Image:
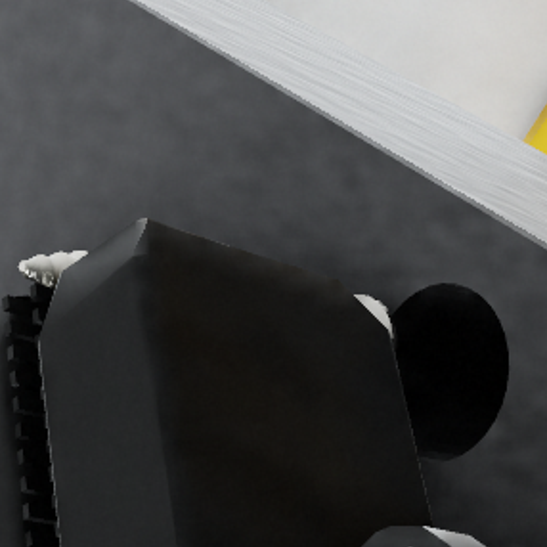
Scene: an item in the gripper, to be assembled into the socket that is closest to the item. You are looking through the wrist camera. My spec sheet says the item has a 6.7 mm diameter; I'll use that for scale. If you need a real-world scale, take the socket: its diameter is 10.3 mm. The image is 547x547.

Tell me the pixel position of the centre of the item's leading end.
[355, 350]

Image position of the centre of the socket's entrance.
[438, 372]

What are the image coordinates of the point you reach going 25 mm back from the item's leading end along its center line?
[27, 267]

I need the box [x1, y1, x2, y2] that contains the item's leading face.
[314, 296, 398, 406]

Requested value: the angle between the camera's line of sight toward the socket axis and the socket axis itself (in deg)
41°

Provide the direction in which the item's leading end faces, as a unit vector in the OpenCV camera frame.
[0.67, 0.21, 0.71]

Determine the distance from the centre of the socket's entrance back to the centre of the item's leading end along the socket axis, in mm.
0.3 mm

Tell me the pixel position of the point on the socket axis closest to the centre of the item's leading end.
[434, 371]

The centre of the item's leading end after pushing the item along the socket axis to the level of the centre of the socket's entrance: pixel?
[359, 351]

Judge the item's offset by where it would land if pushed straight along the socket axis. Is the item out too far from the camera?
Yes

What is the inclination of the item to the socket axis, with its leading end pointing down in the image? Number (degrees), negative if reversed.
3

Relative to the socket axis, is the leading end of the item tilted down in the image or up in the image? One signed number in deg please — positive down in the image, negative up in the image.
3

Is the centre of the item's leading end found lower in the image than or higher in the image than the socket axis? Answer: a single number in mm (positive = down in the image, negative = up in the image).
-0.4
